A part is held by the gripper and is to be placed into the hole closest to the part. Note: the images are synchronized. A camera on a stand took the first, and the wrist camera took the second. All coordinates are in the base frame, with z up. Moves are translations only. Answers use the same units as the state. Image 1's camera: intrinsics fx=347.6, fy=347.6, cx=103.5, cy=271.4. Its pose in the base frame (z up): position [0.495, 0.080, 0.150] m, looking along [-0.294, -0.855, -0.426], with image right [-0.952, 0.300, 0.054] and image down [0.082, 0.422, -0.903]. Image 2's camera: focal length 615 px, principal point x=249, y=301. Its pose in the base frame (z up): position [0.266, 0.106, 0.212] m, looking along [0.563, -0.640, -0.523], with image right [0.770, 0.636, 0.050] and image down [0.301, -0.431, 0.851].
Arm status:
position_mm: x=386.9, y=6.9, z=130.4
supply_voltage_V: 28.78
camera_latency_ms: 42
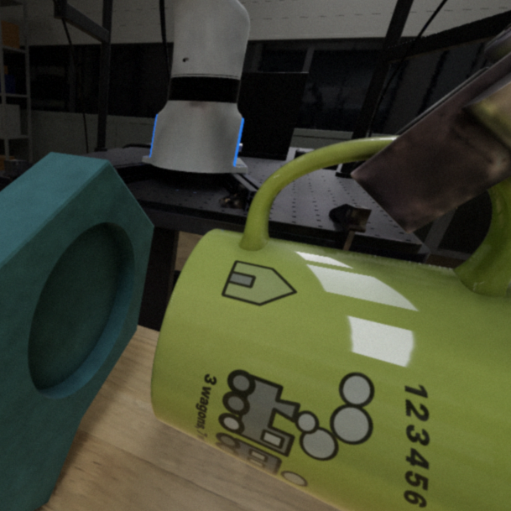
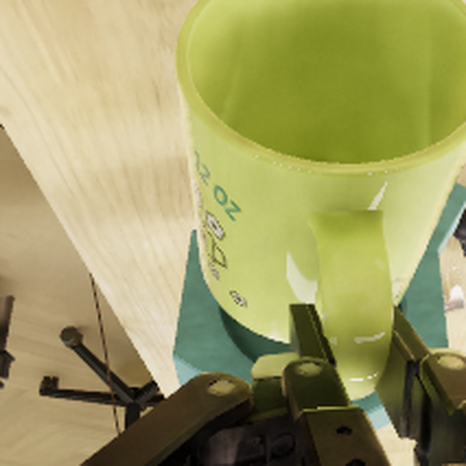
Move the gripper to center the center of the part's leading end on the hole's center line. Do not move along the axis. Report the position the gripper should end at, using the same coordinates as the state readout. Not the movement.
x=392.6, y=11.7, z=122.3
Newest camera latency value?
42 ms
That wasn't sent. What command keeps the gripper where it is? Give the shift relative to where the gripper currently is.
x=0.0, y=0.0, z=0.0
